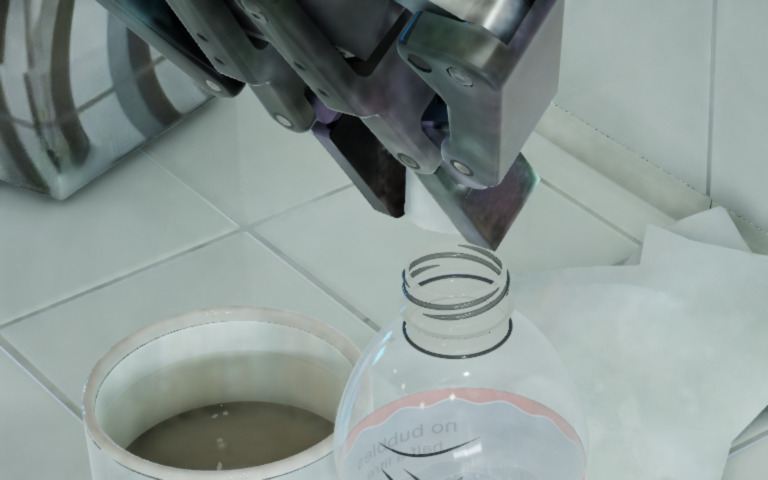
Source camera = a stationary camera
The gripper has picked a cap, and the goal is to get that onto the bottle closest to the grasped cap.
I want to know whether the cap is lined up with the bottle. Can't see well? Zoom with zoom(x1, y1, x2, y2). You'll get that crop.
zoom(360, 160, 540, 340)
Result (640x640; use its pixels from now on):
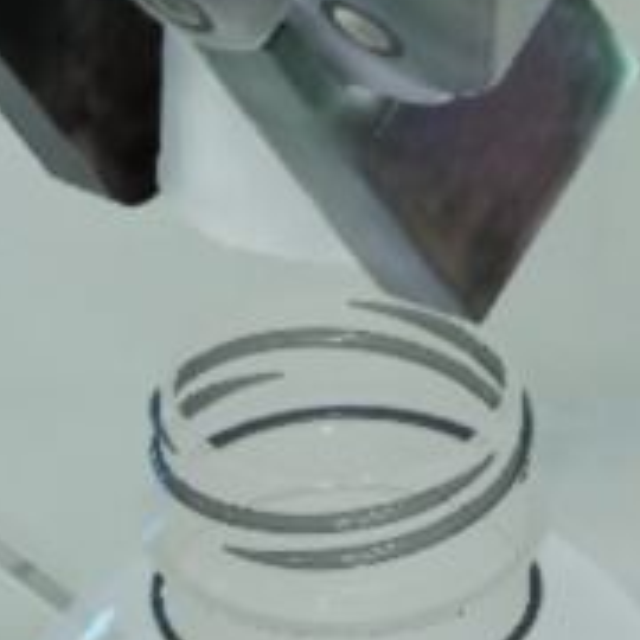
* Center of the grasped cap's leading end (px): (354, 182)
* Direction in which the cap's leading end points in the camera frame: [0.00, 0.90, 0.43]
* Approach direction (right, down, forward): [0.04, 0.84, 0.54]
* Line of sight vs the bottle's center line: 56.5 degrees
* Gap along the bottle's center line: 12.7 mm
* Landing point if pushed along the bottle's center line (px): (358, 344)
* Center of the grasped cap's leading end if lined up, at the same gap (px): (334, 218)

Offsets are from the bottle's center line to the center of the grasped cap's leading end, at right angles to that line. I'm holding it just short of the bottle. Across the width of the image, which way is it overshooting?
To the right.

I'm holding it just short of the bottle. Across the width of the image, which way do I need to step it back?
To the left.

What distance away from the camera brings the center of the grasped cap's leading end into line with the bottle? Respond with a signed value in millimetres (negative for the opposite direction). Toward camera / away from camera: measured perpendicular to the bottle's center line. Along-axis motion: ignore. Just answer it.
-4.3

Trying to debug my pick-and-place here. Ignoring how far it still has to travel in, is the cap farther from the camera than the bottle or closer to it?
Farther

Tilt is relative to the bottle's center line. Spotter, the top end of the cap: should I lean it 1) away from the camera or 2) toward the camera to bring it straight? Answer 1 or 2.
2

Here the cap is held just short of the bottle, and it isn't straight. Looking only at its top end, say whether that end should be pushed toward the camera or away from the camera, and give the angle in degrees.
Toward the camera, 7.6°

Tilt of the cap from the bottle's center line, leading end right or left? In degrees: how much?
Left, 2.2 degrees

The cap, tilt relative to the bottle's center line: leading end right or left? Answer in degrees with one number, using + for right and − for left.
-2.2
